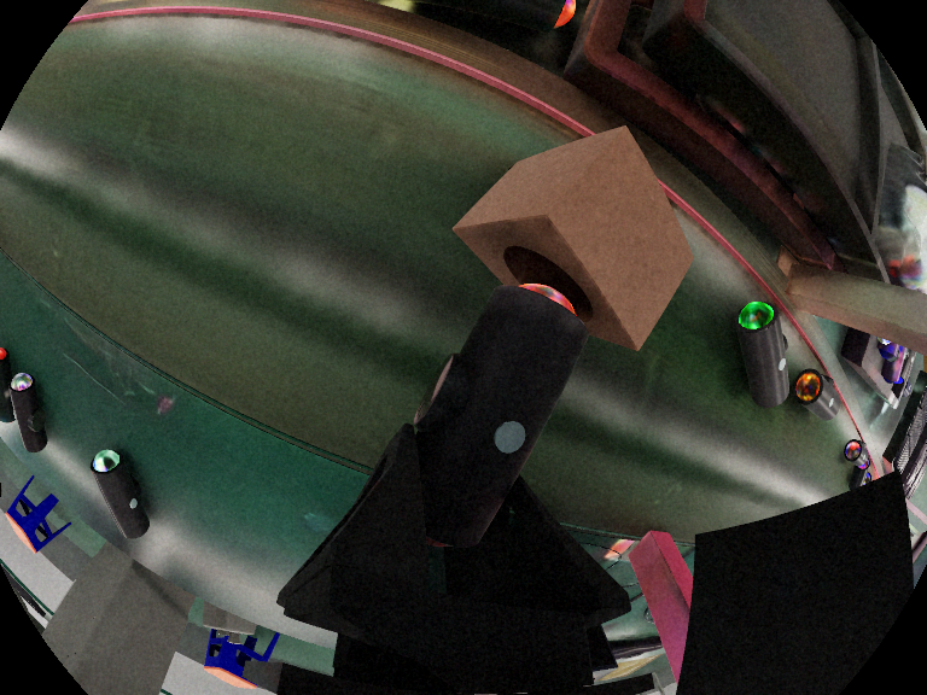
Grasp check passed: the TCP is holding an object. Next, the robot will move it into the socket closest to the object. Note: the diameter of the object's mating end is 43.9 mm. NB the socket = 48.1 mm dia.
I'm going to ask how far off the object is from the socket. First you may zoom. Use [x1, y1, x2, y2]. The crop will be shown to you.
[260, 160, 700, 600]
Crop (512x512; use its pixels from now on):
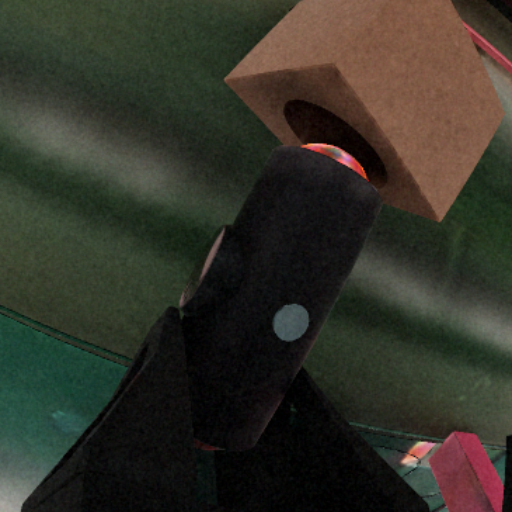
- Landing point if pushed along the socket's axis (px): [342, 148]
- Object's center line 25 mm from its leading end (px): [309, 213]
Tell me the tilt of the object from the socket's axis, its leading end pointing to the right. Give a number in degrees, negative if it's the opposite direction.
-12
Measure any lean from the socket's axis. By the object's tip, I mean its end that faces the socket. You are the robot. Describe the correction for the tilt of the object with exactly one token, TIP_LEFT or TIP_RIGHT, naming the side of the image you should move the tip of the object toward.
TIP_RIGHT
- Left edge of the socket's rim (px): [283, 106]
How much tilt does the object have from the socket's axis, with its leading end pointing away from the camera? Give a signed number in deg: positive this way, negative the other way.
1
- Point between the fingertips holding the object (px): [226, 344]
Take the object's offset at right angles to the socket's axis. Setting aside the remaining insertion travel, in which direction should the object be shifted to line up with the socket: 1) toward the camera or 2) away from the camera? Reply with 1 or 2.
2
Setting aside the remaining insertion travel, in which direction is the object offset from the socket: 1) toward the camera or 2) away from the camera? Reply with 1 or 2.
1
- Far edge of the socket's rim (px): [322, 161]
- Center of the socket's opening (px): [334, 146]
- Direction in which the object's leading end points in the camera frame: [0.47, -0.88, 0.10]
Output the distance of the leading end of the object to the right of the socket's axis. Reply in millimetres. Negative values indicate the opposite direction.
3
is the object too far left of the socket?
no
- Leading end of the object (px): [339, 153]
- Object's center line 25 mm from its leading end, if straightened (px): [297, 205]
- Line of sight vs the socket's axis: 69 degrees
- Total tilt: 12 degrees
